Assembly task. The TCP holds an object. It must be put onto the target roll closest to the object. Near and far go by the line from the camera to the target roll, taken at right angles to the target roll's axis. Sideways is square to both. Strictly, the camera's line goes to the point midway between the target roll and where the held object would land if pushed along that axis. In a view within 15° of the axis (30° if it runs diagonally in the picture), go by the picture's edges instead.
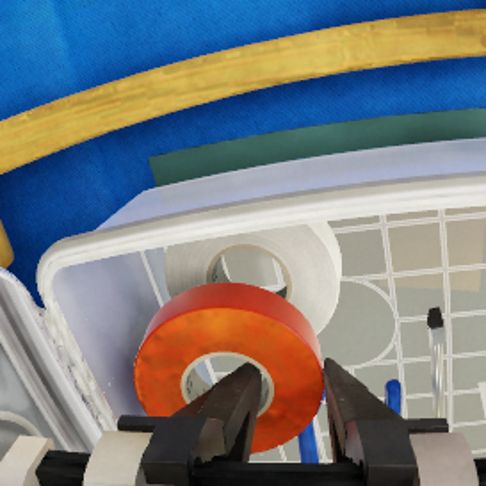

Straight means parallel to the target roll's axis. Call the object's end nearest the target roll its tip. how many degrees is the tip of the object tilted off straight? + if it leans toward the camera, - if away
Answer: -6°
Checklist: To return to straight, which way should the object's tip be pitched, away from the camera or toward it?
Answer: The tip should be pitched 6° toward the camera.
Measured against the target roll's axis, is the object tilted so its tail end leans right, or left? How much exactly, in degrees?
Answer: right, 8 deg
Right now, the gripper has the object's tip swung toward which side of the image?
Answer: Left
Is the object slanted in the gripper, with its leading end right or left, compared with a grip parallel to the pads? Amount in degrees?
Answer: left, 3 deg
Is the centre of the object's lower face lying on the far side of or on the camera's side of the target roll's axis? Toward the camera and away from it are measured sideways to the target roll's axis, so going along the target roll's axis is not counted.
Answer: far side
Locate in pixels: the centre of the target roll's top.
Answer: (248, 283)
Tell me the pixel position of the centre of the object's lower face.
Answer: (231, 361)
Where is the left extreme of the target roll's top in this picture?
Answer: (164, 250)
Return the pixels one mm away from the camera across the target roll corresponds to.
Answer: 2.1
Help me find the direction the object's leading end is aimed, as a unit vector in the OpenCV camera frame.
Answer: [0.00, -0.52, 0.85]
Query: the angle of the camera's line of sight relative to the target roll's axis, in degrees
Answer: 33 deg
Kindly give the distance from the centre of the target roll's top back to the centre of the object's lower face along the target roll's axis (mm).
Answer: 18 mm
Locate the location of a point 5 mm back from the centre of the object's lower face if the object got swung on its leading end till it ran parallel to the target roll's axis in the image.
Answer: (228, 368)
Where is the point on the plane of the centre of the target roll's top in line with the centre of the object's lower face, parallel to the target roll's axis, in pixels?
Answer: (240, 336)
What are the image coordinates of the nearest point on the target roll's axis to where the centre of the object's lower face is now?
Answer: (238, 307)
